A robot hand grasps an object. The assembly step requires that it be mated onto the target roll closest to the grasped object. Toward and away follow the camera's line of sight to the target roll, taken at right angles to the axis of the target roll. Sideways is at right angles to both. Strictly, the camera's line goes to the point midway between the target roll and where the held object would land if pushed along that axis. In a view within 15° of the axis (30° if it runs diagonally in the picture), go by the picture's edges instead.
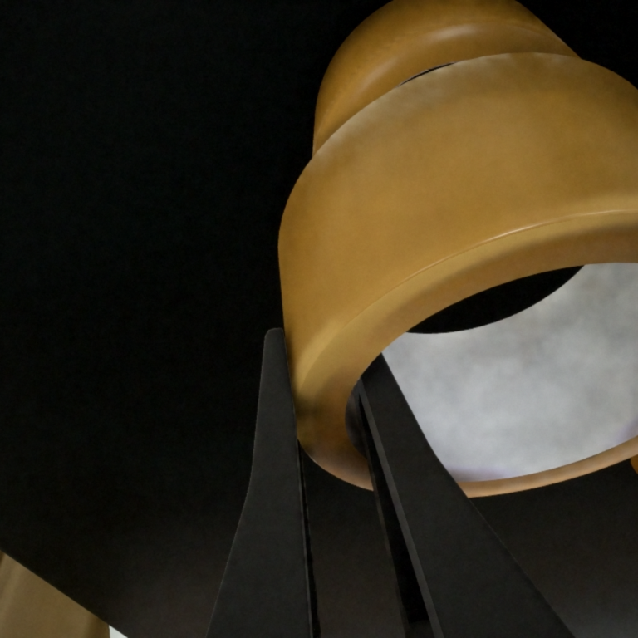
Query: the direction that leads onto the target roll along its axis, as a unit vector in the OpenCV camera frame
[0.02, -0.65, 0.76]

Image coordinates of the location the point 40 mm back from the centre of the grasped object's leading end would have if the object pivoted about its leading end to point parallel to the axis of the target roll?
(502, 349)

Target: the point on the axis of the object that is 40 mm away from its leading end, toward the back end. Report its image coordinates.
(518, 368)

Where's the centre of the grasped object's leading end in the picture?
(467, 240)

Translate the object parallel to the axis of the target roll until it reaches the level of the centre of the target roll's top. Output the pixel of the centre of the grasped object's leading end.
(439, 156)

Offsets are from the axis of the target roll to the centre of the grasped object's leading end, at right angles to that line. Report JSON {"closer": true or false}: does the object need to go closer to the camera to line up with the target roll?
{"closer": false}

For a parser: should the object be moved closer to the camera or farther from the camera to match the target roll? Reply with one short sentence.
It should be moved farther from the camera.

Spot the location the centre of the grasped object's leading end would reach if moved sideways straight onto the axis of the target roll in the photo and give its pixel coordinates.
(487, 267)

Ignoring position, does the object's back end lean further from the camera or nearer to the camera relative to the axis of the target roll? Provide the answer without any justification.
Further

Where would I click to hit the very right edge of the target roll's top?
(612, 120)

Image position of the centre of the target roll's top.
(457, 180)

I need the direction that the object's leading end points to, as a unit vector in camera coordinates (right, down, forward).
[-0.10, -0.76, 0.65]

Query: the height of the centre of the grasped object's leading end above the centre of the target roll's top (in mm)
48.7 mm
